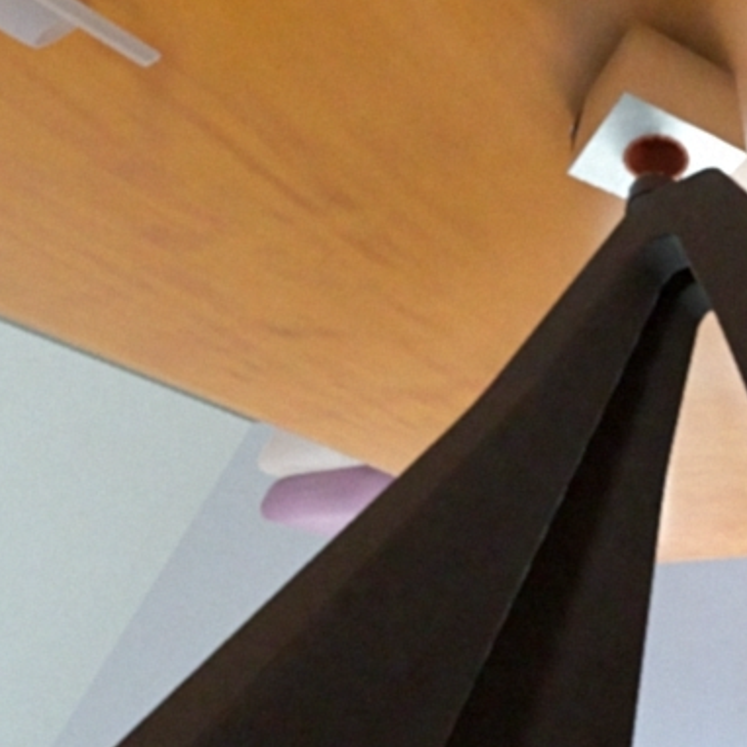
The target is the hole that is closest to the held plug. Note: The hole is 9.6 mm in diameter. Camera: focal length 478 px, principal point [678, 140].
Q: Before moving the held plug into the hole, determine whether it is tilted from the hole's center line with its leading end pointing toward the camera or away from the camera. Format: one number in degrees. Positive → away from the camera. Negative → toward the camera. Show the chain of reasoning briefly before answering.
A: Leading end at [654, 191]
10 mm back along its center line: [652, 231]
If it were straight, that would be at [652, 239]
The difference has a component of 7.3 px toward the camera
At about 4.25 px/mm, that's 7.3 / 4.25 = 1.7 mm
Its back end leans asin(1.7 / 10) = 10° that way, so its leading end points away from the camera
=> 10
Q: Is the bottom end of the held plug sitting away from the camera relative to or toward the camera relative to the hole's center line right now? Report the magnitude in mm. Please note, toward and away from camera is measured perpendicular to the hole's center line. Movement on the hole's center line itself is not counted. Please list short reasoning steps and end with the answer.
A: Leading end at [654, 191], hole at [656, 160]
Gap along the axis ≈ 3.3 mm
Pushed straight in, it lands at [655, 177]
Its miss has a component of 17.2 px away from the camera
Scale that way ≈ 4.29 px/mm
Offset = 17.2 / 4.29 = 4.0 mm
=> Away, 4.0 mm
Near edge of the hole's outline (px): [657, 137]
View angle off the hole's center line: 43°
